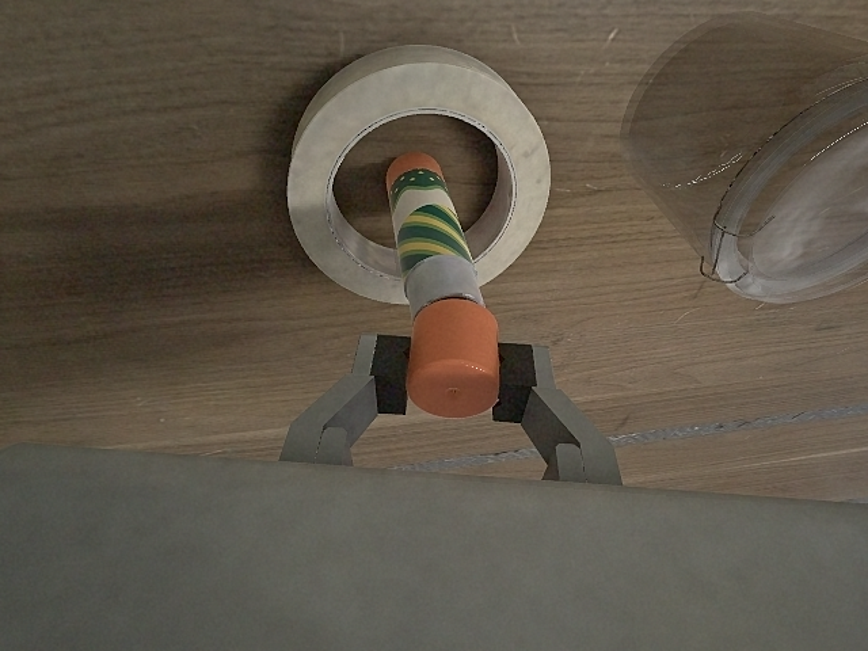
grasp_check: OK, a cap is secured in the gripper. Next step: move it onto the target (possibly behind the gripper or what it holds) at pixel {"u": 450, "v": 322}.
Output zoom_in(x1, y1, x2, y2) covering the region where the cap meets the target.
zoom_in(380, 260, 560, 440)
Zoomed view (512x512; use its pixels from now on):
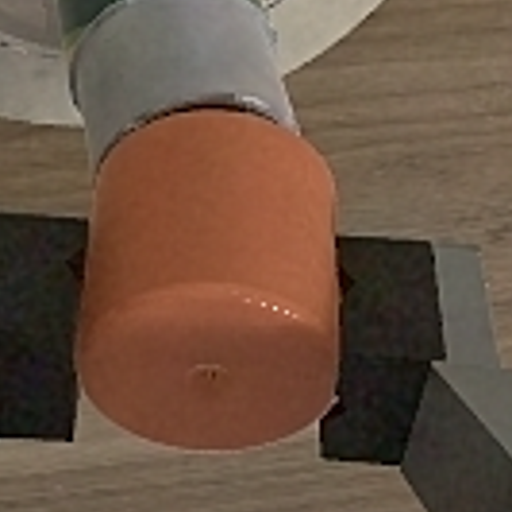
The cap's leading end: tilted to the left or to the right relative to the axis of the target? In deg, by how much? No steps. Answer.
right, 12°
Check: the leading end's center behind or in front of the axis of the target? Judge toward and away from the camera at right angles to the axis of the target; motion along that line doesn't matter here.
in front
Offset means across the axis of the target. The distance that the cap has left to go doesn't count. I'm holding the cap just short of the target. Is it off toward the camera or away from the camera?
It's off toward the camera.
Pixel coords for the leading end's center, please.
(214, 199)
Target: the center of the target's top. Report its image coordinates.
(200, 177)
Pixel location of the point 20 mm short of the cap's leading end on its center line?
(209, 345)
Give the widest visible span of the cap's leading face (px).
241 px
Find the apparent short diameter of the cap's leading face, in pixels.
169 px
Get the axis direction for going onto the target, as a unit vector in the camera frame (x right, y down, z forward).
[-0.15, -0.70, 0.70]
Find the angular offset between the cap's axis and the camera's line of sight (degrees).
46°
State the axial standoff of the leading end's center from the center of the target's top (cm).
0.52 cm
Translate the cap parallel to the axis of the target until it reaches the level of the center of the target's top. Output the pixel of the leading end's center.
(206, 166)
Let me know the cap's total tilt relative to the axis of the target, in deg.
12°
